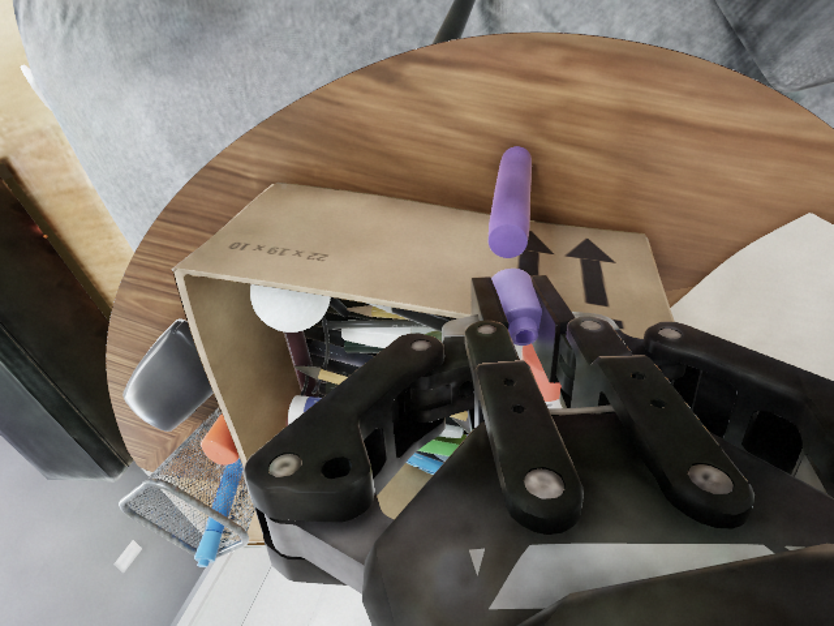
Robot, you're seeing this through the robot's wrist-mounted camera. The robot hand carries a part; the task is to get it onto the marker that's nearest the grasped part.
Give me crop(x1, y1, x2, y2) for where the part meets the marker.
crop(420, 150, 620, 350)
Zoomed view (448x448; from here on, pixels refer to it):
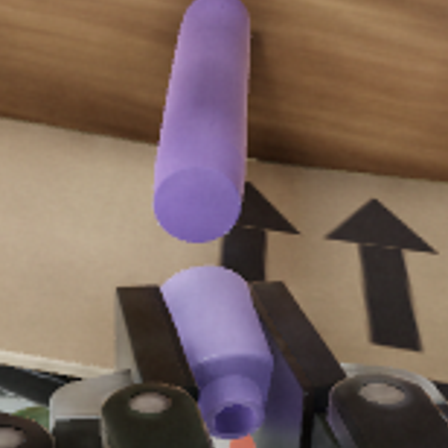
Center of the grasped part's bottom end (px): (200, 301)
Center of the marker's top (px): (196, 206)
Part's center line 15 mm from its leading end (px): (217, 367)
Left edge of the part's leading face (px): (151, 304)
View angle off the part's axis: 43°
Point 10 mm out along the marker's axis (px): (191, 234)
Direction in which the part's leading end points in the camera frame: [-0.03, -0.70, 0.71]
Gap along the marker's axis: 26.3 mm
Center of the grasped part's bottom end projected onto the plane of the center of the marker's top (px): (211, 220)
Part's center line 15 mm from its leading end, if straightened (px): (193, 358)
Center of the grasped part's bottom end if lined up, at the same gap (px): (184, 286)
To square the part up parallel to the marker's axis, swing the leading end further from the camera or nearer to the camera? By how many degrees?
Further, 7°
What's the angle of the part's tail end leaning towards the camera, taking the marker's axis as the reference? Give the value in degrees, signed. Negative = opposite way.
-7
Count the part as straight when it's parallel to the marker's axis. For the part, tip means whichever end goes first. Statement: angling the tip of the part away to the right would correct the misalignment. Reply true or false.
true
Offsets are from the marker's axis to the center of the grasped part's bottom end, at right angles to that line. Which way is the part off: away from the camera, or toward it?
away
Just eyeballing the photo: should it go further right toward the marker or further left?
It should go further left.
